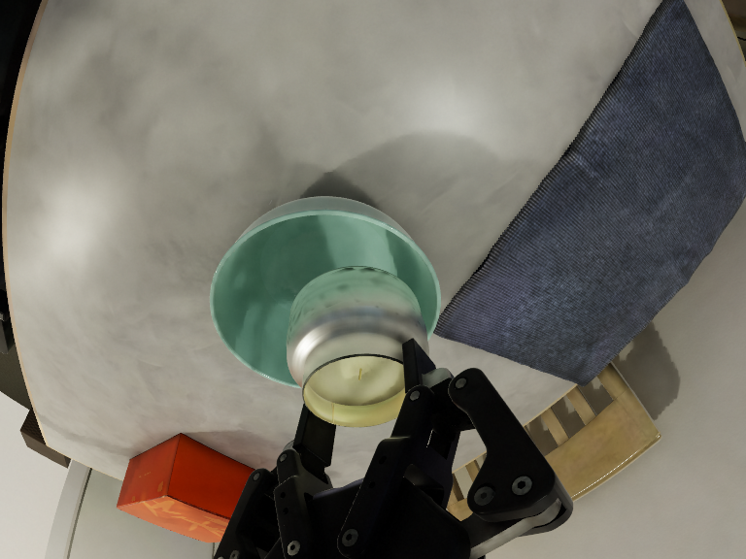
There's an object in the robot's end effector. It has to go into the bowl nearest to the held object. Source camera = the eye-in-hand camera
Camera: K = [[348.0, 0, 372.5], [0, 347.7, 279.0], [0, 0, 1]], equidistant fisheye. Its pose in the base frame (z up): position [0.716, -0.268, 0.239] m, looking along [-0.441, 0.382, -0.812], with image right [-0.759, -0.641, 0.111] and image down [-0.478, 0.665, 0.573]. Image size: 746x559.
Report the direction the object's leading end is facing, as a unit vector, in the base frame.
[-0.04, 0.02, -1.00]
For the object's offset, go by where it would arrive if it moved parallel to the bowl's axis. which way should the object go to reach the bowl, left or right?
left
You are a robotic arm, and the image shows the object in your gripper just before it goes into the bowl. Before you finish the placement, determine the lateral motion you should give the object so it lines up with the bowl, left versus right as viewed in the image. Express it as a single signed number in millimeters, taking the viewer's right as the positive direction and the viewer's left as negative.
-19 mm
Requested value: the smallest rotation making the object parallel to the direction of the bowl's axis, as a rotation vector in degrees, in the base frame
[-1, -2, 0]
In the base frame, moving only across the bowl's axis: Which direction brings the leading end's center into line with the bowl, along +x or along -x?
+x
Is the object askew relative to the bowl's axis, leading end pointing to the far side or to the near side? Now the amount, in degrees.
Far side, 2°
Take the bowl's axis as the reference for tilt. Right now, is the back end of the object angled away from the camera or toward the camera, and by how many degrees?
Toward the camera, 2 degrees
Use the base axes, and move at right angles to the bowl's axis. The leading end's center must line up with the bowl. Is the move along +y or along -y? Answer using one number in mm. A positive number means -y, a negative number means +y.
-14
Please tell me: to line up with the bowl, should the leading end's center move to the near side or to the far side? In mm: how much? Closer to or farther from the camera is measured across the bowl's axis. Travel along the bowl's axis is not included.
Far side, 3 mm
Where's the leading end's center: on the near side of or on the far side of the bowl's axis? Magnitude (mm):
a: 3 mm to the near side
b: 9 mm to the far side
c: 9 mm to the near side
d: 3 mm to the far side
a
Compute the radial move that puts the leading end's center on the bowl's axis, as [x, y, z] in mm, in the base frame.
[12.5, 14.3, 0.0]
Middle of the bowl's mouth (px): x=325, y=319
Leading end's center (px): x=355, y=319
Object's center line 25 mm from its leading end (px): x=357, y=347
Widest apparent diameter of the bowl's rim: 223 px
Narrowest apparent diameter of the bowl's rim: 173 px
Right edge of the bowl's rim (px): x=436, y=313
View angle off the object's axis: 40°
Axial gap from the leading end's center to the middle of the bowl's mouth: 5 mm
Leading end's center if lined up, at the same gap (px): x=325, y=325
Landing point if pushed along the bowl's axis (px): x=354, y=314
